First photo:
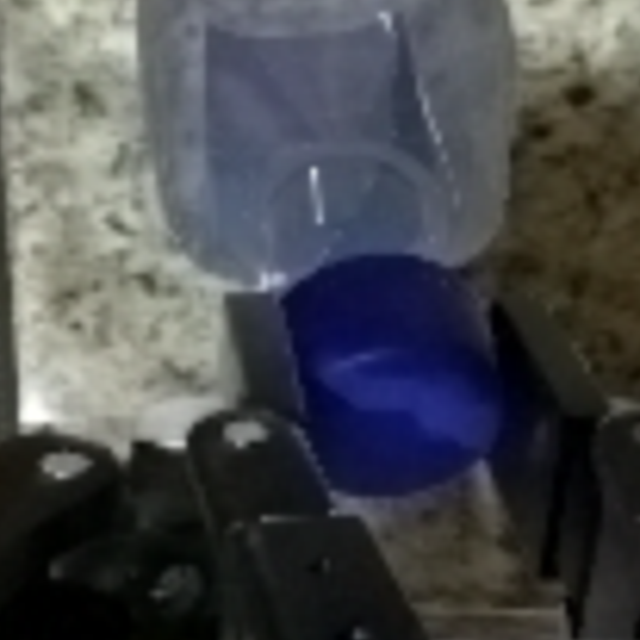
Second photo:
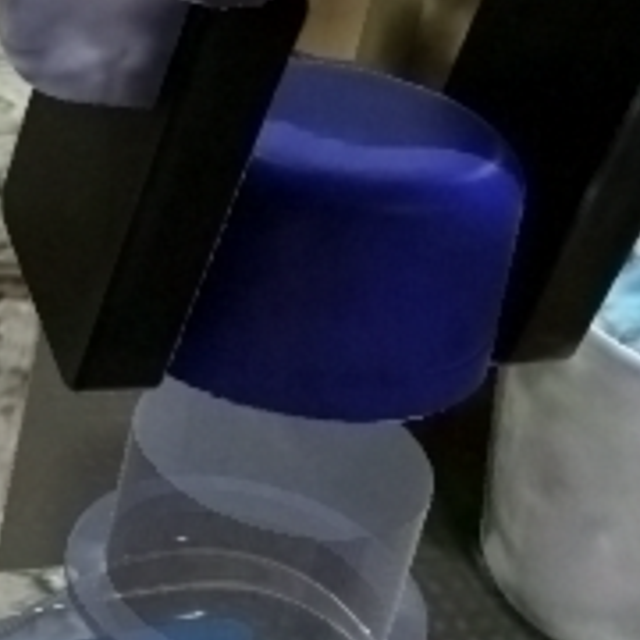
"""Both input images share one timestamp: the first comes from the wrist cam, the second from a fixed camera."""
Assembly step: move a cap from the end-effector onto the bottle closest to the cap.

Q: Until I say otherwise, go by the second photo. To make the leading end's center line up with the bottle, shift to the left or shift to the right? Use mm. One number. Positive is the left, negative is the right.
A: -1.5

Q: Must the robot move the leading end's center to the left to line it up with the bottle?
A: no

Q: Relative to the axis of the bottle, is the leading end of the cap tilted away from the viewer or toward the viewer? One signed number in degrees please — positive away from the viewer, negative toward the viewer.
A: -2

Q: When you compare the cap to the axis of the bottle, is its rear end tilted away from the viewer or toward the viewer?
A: away
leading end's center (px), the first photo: (374, 337)
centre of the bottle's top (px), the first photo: (353, 288)
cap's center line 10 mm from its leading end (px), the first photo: (383, 388)
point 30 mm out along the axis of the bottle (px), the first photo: (371, 429)
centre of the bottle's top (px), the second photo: (285, 446)
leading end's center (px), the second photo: (298, 329)
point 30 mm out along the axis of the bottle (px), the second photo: (372, 122)
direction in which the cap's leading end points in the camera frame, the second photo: [-0.17, 0.88, 0.43]
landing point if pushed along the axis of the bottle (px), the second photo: (265, 450)
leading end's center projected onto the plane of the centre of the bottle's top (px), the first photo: (367, 286)
